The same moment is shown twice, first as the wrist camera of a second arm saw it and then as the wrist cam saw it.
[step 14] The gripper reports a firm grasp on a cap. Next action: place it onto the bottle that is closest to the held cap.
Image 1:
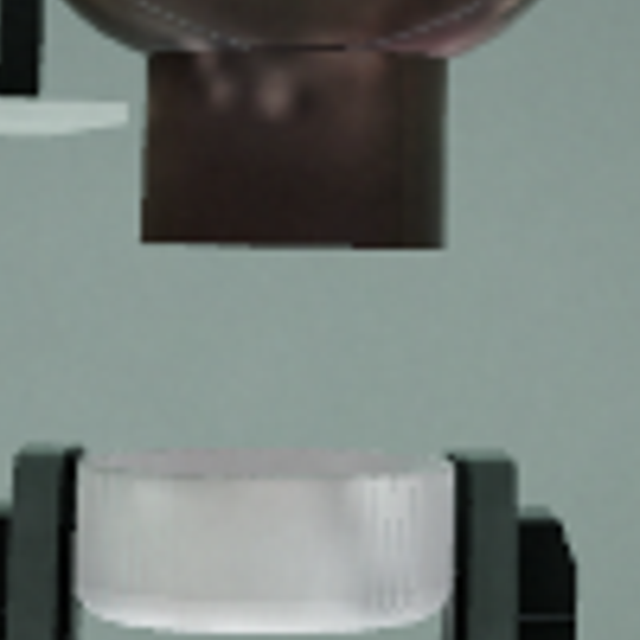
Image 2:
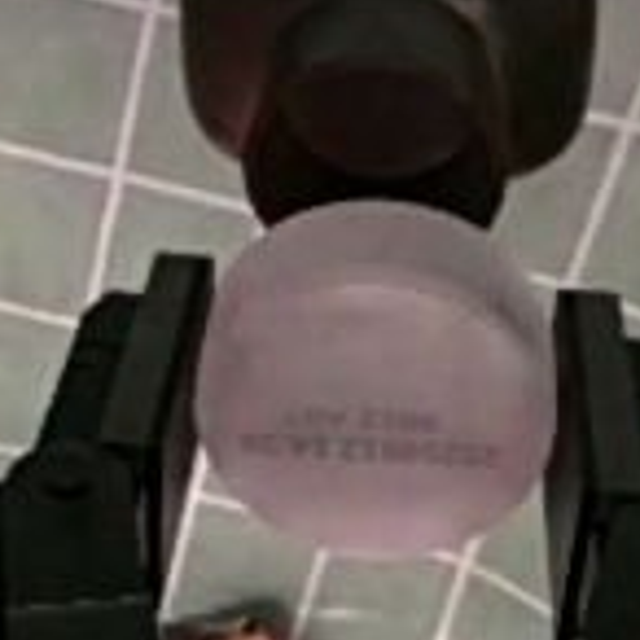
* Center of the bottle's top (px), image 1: (293, 247)
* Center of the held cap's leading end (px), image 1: (267, 460)
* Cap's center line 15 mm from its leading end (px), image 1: (263, 598)
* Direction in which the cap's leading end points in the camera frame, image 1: [0.02, -1.00, 0.06]
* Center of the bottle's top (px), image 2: (374, 173)
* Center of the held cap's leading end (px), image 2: (378, 345)
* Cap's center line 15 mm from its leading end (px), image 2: (372, 425)
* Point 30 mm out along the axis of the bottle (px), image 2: (361, 307)
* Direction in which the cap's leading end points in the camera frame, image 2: [0.10, -0.46, 0.88]
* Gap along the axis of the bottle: 23.4 mm
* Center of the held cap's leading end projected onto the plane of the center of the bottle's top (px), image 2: (386, 238)
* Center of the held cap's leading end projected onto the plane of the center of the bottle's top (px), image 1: (273, 247)

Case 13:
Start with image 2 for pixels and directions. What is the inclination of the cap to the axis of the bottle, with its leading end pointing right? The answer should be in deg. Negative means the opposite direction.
0

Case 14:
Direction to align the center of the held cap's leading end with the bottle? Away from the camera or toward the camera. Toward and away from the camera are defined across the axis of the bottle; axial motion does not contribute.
Toward

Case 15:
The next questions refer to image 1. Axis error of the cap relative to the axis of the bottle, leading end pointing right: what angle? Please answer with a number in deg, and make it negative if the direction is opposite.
0
